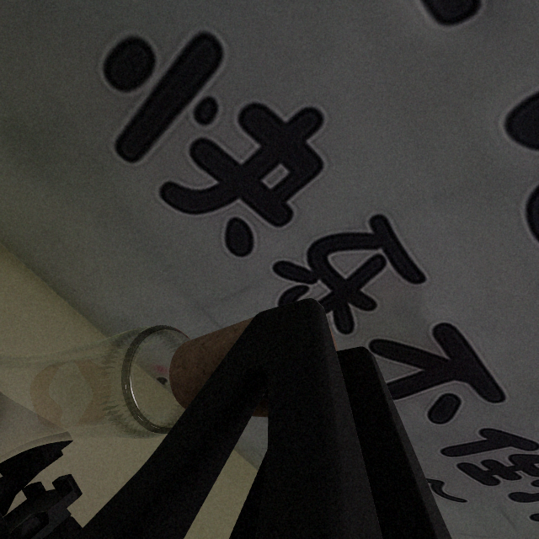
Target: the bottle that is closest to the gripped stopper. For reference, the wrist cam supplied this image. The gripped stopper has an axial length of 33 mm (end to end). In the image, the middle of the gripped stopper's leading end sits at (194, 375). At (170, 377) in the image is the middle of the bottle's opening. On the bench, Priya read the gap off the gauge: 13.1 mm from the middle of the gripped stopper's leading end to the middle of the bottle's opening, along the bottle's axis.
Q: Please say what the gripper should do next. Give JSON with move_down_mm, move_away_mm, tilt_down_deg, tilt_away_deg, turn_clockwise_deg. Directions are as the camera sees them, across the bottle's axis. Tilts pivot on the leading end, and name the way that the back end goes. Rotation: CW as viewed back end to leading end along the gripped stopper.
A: {"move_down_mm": -0.7, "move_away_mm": 3.7, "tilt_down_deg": 0, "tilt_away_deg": 0, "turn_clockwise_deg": 0}
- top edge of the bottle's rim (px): (165, 334)
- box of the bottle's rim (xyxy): [134, 335, 200, 420]
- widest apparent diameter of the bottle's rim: 86 px
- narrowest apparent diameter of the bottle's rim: 66 px
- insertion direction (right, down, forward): [-0.78, 0.24, 0.57]
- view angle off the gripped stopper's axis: 43°
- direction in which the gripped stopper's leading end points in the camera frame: [-0.78, 0.24, 0.58]
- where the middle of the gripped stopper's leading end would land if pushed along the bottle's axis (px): (159, 381)
